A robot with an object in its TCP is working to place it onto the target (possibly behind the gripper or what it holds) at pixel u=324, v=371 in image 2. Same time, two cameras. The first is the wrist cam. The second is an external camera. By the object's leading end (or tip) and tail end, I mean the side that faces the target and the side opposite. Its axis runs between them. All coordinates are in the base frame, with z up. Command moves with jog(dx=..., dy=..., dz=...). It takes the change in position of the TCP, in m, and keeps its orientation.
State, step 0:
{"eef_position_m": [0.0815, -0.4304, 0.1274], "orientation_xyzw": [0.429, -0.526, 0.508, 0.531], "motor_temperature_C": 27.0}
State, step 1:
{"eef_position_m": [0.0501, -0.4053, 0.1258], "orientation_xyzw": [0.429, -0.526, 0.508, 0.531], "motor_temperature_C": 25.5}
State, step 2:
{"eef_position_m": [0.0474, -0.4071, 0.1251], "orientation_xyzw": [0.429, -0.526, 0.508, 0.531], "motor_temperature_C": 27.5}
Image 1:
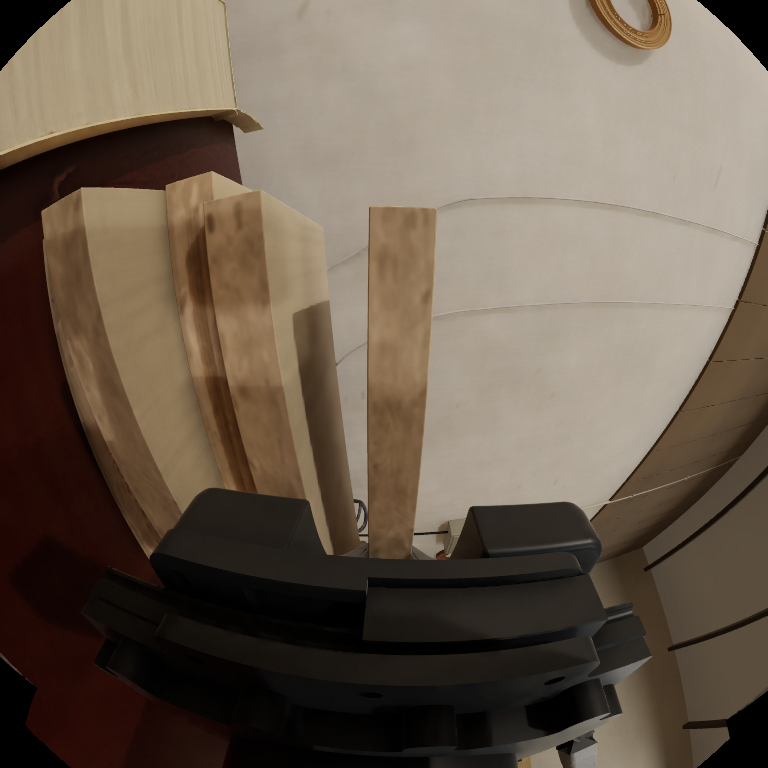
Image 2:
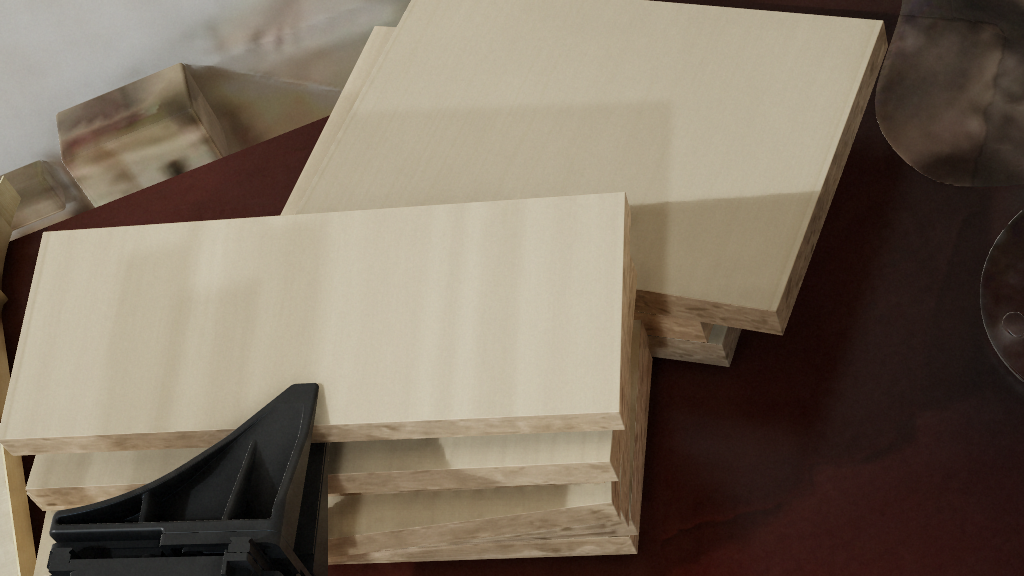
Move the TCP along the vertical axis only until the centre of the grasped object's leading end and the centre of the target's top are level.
jog(dx=0.0000, dy=0.0000, dz=-0.0199)
